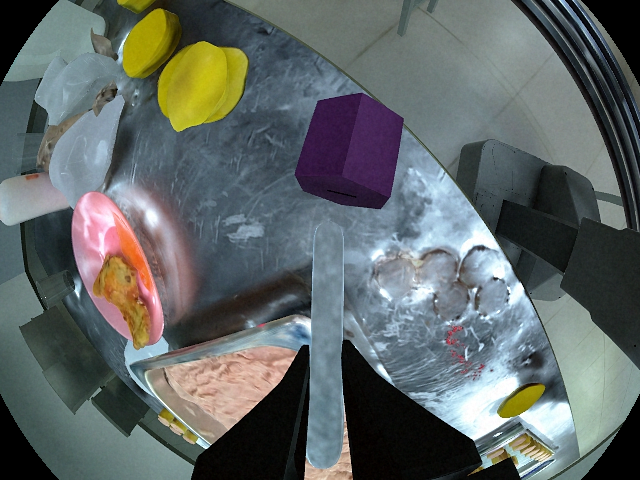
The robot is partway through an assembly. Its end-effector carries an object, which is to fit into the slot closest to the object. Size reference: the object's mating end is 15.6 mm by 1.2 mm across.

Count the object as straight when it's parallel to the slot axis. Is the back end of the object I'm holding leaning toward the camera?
Yes.
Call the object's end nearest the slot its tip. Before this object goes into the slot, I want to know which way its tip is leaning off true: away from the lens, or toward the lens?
Away from the lens
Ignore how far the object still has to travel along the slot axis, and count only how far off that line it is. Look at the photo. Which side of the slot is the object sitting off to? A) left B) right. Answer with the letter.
A
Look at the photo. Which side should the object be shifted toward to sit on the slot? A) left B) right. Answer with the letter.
B
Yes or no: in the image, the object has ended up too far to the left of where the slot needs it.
Yes
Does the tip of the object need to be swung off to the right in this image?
Yes.
